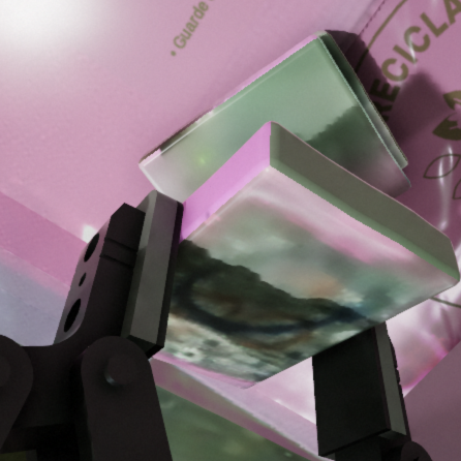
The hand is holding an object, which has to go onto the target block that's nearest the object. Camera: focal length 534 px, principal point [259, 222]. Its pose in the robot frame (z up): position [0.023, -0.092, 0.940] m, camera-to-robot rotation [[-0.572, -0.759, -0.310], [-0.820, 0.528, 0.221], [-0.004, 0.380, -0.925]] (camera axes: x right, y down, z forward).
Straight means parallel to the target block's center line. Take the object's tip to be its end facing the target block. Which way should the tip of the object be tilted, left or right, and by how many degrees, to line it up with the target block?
Left, 3 degrees
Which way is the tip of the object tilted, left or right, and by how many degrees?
Right, 3 degrees
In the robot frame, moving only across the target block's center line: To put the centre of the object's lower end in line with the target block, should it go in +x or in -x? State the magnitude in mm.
3.8 mm +x
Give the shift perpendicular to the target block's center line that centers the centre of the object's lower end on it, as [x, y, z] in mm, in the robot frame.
[3.8, -9.9, 0.0]
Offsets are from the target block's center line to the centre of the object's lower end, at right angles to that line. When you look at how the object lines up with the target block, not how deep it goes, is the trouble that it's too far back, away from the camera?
Yes
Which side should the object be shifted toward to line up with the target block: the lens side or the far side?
the lens side
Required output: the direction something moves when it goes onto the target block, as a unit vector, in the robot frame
[0.00, 0.00, -1.00]
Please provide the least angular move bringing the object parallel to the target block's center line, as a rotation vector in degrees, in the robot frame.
[18, 21, 0]
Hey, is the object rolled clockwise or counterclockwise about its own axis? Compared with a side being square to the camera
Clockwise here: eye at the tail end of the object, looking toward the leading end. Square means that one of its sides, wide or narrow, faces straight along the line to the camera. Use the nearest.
clockwise
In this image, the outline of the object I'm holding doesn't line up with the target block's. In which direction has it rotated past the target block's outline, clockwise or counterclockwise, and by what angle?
Counterclockwise, 16°.
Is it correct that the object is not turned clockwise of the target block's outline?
Yes
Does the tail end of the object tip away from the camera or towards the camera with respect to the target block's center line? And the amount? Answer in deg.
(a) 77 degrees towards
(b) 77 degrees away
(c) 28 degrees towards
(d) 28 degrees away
d
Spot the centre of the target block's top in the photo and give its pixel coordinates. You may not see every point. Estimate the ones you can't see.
[274, 176]
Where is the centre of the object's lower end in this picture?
[255, 264]
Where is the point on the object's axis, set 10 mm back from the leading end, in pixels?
[253, 297]
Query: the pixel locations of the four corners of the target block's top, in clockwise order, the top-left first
[133, 164], [316, 32], [413, 189], [240, 295]
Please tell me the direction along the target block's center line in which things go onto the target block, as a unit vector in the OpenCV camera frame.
[0.00, -0.38, 0.92]
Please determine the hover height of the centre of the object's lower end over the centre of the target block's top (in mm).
46.9
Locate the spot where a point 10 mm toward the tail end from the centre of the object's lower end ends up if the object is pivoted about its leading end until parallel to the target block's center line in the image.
[255, 283]
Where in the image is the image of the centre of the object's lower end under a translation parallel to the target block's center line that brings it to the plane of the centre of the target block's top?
[257, 201]
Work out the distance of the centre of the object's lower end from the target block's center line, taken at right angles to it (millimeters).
10.6
